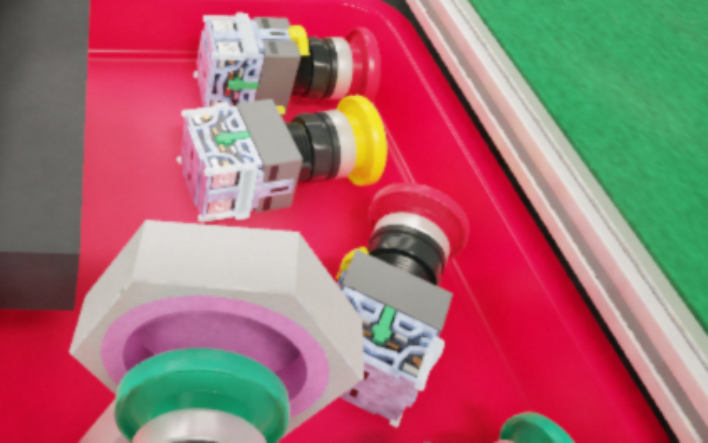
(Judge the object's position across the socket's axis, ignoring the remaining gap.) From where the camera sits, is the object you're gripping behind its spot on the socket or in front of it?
Behind

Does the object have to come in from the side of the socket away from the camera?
Yes

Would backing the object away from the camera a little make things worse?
Yes

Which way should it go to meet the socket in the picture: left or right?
Right

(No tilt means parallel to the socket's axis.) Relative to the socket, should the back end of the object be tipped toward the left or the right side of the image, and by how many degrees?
Toward the left side, 4 degrees

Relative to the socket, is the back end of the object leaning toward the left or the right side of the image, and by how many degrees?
Toward the right side, 4 degrees

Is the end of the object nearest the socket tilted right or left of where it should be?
left

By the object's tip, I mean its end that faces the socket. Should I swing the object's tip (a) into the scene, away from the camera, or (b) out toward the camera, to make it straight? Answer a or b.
b

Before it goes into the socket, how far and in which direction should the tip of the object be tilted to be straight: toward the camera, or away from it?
2° toward the camera
